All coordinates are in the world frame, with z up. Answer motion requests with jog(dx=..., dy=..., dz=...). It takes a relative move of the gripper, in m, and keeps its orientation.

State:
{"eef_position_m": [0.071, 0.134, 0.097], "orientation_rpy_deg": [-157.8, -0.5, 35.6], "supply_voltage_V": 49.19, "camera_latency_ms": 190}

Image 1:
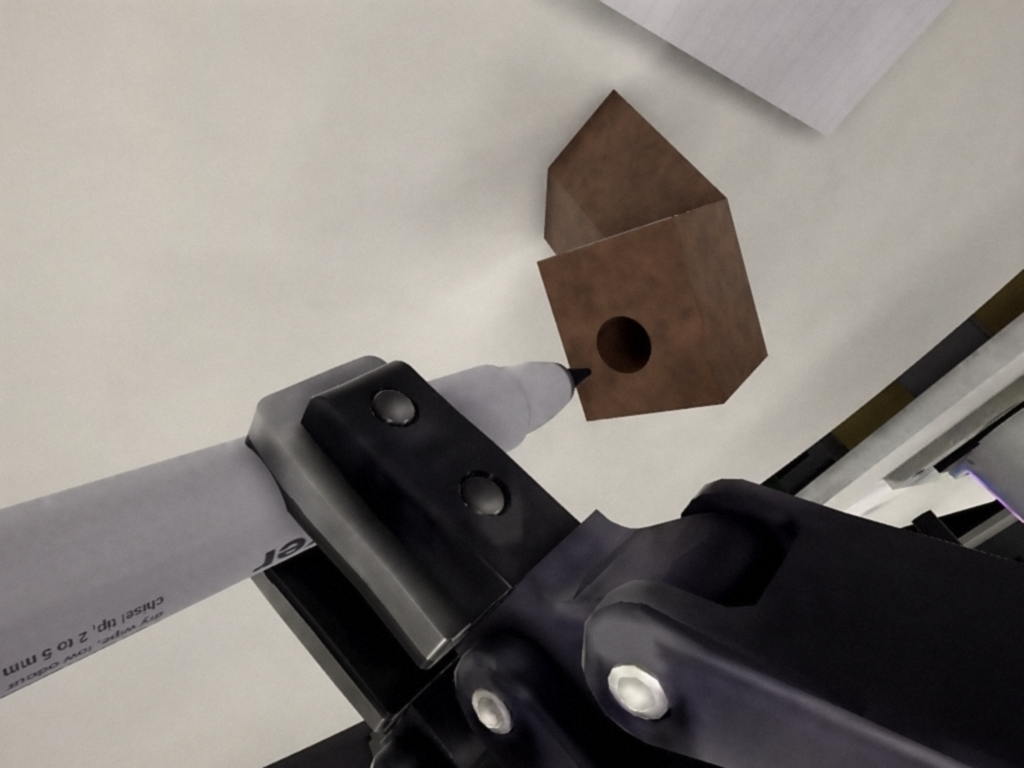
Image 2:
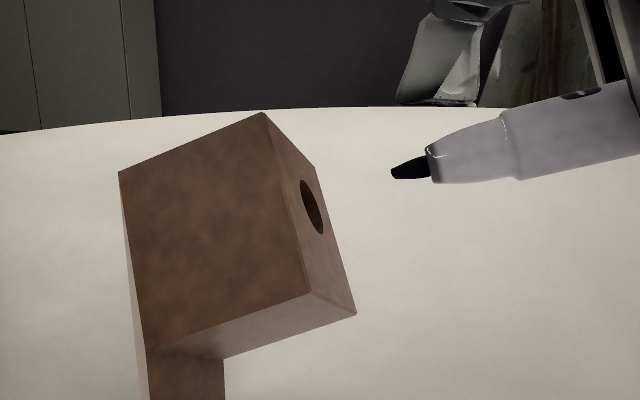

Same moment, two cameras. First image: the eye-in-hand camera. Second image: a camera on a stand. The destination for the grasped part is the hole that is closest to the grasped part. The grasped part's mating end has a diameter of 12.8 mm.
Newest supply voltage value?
49.19 V
